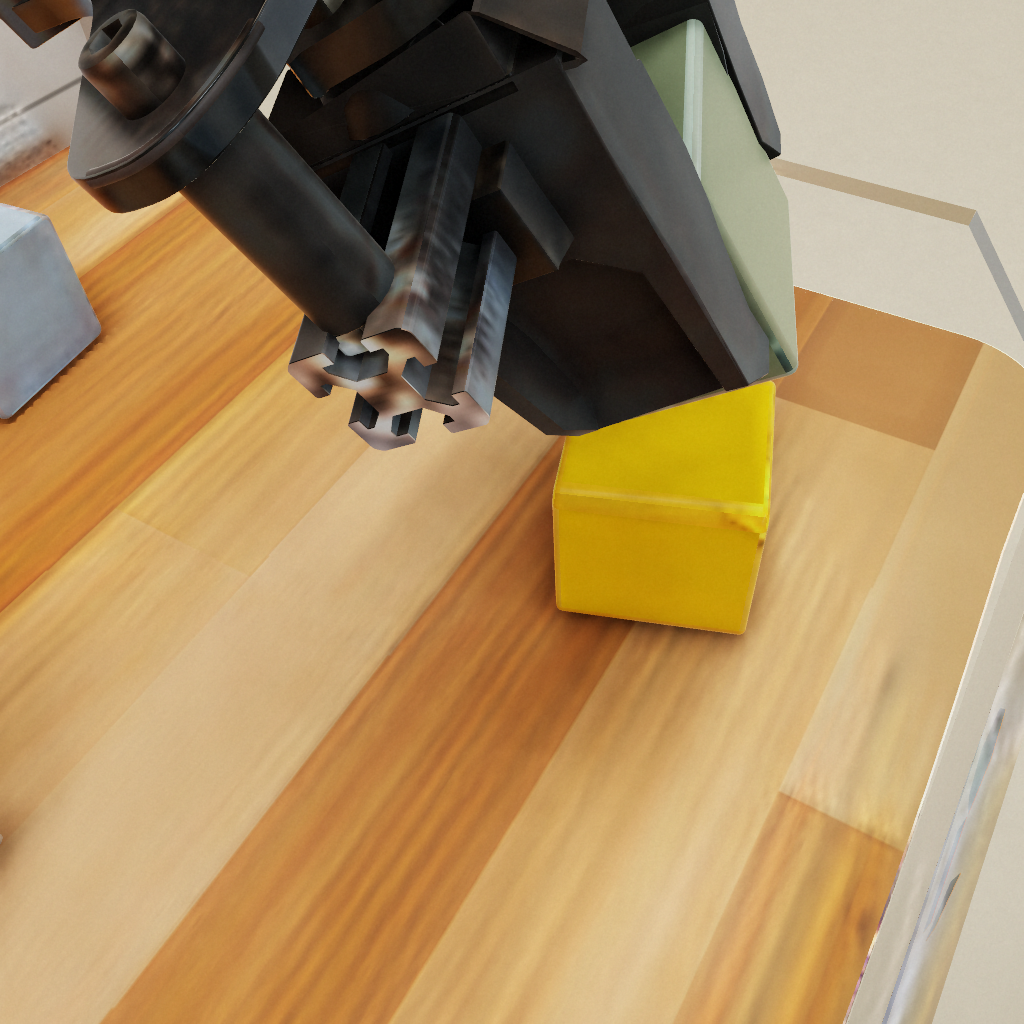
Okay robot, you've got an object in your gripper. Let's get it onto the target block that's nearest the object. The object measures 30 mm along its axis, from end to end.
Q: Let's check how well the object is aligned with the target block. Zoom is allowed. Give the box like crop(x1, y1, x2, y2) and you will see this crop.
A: crop(480, 110, 980, 610)
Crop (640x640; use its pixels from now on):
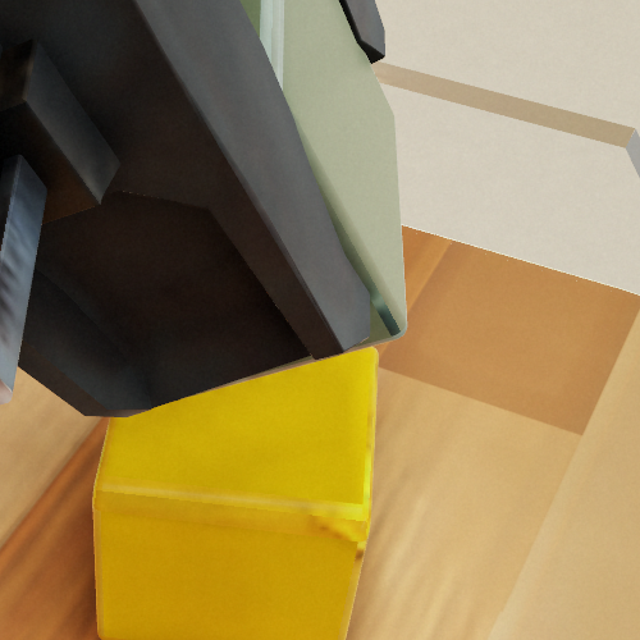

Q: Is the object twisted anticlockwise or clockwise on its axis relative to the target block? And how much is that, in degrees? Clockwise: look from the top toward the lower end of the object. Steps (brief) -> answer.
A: Across its lower end, its midline runs from (132, 312) to (405, 223)
Matched to the target block, that would run from (132, 307) to (405, 228)
So it's rolled about 3° anticlockwise
Answer: 3° anticlockwise

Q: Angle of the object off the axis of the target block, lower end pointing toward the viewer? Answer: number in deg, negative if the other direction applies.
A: -8
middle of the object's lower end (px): (261, 270)
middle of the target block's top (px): (242, 412)
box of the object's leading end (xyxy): [121, 119, 412, 423]
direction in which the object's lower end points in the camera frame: [0.53, 0.51, 0.68]
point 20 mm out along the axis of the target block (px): (255, 271)
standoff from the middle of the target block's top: 19.9 mm
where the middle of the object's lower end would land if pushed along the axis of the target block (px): (247, 410)
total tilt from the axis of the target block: 29°
